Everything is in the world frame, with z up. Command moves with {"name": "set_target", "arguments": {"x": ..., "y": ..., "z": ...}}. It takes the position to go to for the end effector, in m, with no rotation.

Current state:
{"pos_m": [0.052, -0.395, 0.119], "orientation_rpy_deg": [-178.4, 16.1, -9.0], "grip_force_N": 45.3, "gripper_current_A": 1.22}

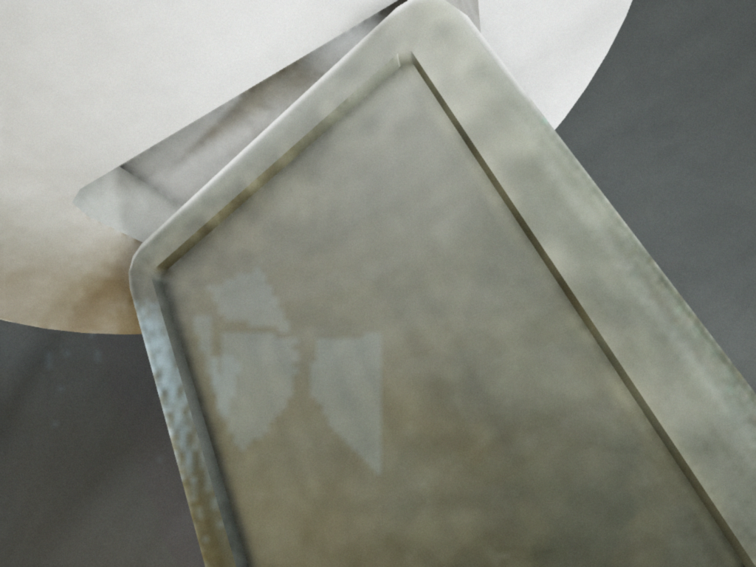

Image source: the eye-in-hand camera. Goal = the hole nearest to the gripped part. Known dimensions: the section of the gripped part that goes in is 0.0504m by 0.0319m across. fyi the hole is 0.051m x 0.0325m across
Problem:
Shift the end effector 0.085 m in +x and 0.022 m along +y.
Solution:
{"name": "set_target", "arguments": {"x": 0.137, "y": -0.373, "z": 0.119}}
